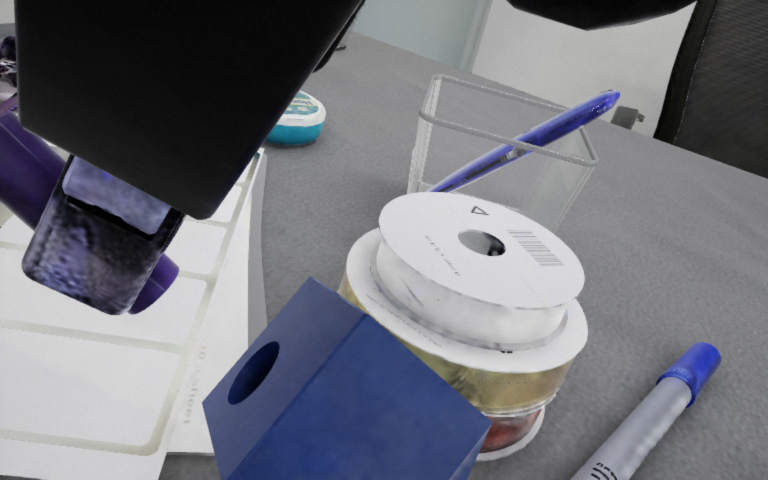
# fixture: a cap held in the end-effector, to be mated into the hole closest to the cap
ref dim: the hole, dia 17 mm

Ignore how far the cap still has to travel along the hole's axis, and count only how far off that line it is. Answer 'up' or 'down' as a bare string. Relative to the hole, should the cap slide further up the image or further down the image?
down
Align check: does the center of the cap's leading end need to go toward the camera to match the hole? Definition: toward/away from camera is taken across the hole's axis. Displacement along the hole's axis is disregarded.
Yes
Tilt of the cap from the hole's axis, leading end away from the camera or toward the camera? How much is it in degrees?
Away, 7.3°
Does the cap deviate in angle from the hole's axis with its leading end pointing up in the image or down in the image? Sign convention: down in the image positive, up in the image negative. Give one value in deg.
4.4
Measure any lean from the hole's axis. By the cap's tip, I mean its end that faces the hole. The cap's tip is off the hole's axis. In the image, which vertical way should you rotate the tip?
Up
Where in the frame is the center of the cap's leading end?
[154, 290]
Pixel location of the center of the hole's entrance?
[253, 372]
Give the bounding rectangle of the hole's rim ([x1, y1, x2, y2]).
[228, 341, 279, 404]
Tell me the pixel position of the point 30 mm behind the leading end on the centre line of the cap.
[45, 192]
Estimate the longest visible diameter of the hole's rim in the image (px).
78 px
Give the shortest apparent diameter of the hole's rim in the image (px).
24 px
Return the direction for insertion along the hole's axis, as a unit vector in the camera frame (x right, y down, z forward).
[0.68, 0.64, 0.35]
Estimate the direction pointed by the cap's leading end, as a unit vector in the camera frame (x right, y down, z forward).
[0.57, 0.69, 0.43]
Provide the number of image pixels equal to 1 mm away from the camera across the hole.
1.4
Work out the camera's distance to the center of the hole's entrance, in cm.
14.7 cm
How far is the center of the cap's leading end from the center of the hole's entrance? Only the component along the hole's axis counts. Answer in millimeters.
28 mm
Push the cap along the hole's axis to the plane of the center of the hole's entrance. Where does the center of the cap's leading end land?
[249, 362]
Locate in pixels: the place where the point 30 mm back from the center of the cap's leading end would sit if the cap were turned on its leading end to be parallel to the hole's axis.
[36, 200]
